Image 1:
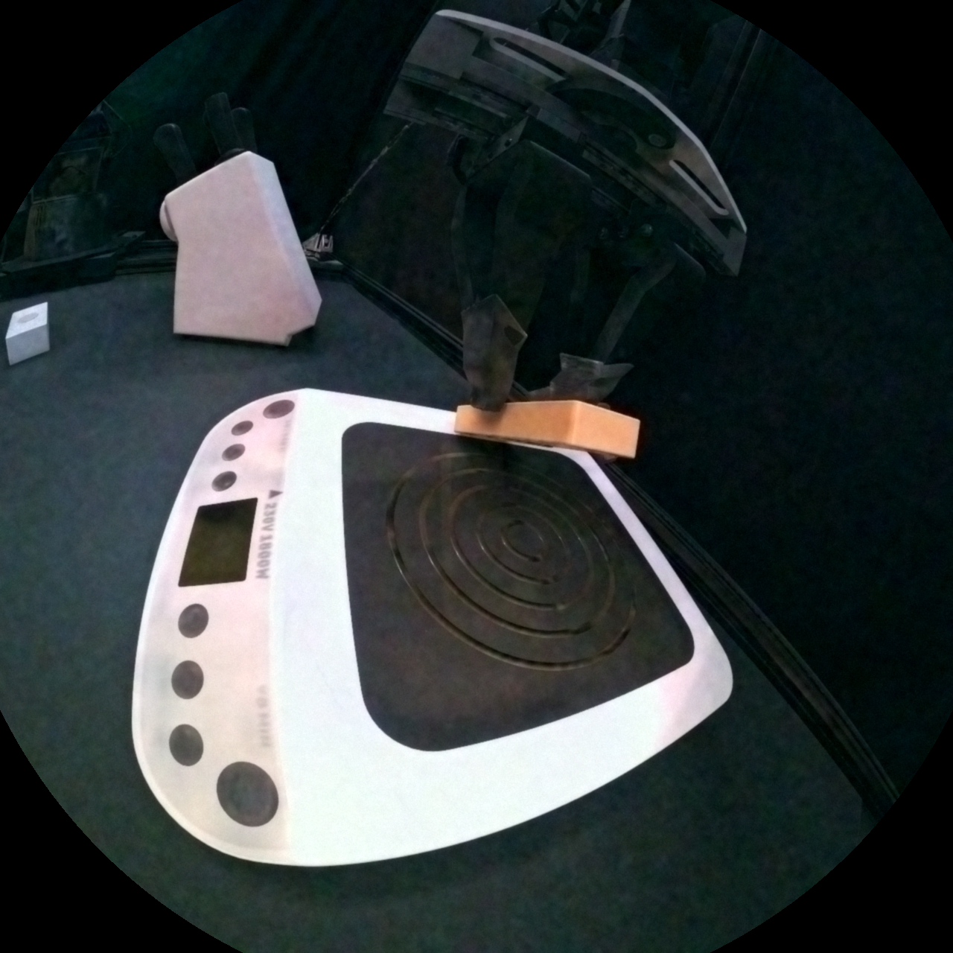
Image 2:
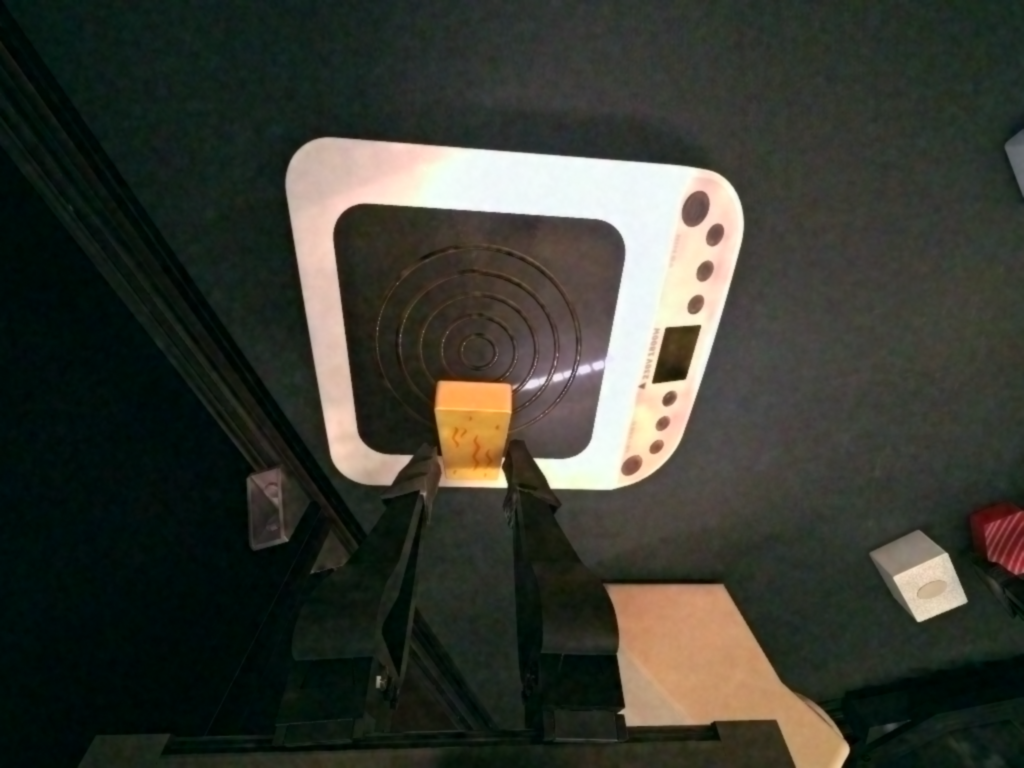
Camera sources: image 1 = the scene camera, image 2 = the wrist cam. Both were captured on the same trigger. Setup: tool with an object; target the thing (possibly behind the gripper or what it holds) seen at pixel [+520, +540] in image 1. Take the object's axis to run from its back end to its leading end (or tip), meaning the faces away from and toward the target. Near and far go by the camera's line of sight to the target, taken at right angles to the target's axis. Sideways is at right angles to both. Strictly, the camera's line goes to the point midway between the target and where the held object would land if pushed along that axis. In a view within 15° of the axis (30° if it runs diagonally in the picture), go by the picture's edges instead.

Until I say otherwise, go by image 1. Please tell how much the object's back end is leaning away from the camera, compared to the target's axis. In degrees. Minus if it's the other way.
25.3

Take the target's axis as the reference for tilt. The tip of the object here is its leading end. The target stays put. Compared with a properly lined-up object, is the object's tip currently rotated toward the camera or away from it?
The tip is rotated 25.3° toward the camera.

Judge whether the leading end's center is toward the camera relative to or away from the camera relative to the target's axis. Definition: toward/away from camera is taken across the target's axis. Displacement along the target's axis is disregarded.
Away

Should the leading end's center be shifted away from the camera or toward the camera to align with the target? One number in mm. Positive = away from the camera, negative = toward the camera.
-20.6

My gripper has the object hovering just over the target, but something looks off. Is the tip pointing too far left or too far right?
Too far right.

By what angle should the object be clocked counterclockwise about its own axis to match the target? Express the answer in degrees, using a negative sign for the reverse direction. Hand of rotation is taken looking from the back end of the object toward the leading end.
0.5

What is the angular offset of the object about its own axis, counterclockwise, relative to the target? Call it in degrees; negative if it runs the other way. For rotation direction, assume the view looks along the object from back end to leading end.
-0.5
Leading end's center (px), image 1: [526, 443]
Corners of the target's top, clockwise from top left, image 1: [299, 386], [577, 436], [746, 684], [295, 871]
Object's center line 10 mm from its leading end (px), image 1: [531, 414]
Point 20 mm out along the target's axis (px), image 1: [550, 495]
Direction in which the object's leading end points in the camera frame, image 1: [-0.16, 0.98, 0.09]
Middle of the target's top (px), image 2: [483, 351]
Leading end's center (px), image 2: [473, 426]
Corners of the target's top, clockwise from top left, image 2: [271, 131], [694, 164], [616, 490], [333, 485]
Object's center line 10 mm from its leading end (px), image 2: [472, 448]
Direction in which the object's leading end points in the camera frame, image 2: [0.00, -0.86, 0.51]
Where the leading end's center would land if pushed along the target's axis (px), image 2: [475, 401]
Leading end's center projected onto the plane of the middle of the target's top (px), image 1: [502, 488]

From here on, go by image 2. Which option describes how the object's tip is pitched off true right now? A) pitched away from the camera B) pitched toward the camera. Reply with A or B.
B
